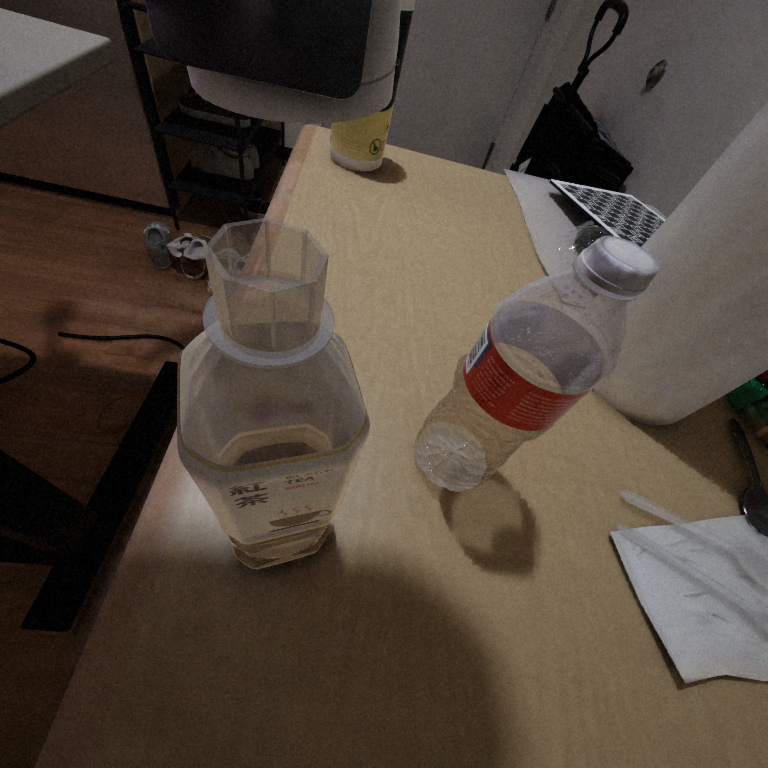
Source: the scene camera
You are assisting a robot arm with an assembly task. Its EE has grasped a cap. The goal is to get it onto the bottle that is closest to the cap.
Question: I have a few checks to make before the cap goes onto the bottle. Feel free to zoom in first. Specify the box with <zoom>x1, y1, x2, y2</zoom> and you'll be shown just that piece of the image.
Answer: <zoom>70, 0, 430, 360</zoom>
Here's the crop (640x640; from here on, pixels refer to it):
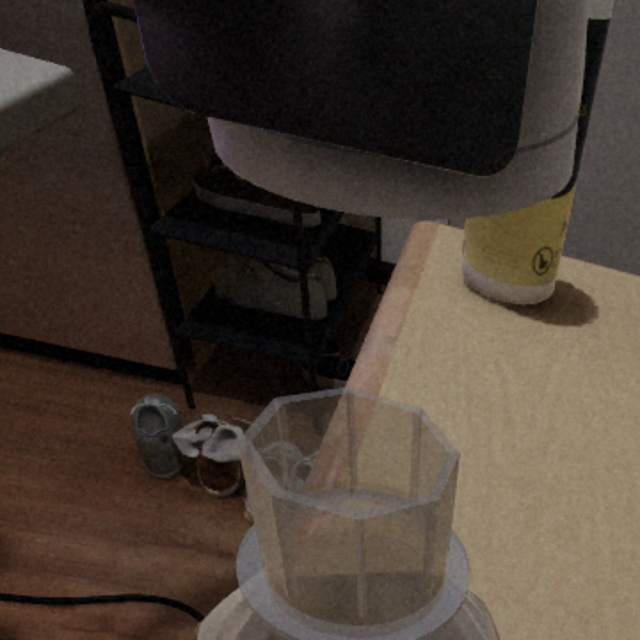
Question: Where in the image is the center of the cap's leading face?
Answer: (401, 149)
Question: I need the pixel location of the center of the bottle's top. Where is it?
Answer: (353, 447)
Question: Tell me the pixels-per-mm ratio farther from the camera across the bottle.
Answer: 5.1
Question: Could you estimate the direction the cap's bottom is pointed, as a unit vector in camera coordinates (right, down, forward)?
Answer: [-0.11, 0.56, 0.82]
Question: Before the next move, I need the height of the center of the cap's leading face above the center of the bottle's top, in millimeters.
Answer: 29.8
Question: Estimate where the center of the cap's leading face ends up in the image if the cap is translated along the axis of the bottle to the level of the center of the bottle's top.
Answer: (396, 438)
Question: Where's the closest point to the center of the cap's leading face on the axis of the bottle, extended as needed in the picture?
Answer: (340, 147)
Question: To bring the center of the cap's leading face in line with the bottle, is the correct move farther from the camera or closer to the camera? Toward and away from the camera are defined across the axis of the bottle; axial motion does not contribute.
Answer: Closer
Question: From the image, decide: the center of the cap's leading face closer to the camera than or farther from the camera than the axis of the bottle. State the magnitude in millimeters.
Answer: 2.5 mm farther
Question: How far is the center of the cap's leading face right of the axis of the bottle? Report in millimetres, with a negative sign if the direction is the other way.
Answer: 5.1
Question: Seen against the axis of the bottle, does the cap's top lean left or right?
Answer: Left
